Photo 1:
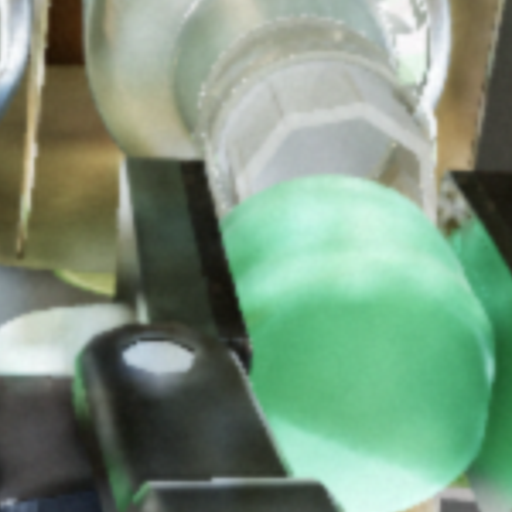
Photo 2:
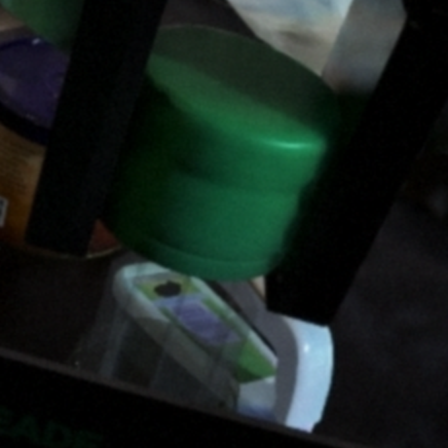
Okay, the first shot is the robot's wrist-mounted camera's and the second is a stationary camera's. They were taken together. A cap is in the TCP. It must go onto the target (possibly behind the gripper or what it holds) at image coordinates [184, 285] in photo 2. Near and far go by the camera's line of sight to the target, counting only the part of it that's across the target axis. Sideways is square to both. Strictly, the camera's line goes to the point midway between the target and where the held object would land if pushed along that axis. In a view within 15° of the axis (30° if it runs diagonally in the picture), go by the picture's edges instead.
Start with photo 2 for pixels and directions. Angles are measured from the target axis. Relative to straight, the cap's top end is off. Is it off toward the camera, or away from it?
toward
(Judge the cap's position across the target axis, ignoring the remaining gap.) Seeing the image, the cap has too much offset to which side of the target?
The left
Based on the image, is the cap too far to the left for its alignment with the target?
Yes
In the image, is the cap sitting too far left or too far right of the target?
Left
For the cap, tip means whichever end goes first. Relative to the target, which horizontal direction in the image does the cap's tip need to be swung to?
Right
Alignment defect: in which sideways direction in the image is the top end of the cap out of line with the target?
Right
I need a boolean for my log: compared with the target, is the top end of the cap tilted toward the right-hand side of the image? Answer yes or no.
yes
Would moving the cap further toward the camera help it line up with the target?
No
